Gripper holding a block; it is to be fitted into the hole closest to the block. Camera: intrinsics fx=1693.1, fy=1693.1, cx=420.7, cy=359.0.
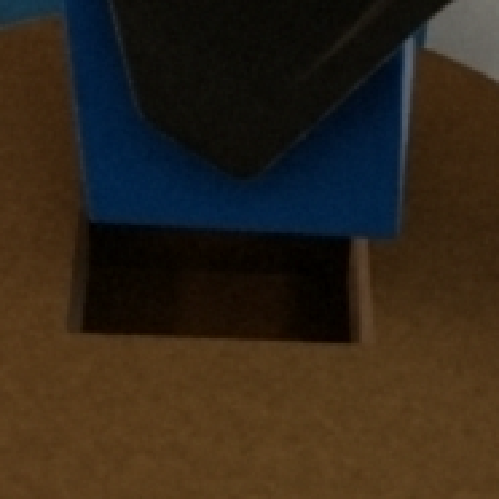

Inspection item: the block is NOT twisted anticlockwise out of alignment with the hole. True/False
True

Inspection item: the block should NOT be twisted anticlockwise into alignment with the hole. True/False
False

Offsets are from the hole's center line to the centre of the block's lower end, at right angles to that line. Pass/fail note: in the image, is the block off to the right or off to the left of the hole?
Off to the right

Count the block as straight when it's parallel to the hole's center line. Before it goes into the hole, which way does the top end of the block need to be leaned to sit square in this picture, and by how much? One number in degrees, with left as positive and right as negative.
-5°

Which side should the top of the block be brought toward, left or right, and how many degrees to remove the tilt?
Right, 5°

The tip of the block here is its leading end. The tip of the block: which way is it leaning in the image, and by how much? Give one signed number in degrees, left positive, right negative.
-5°
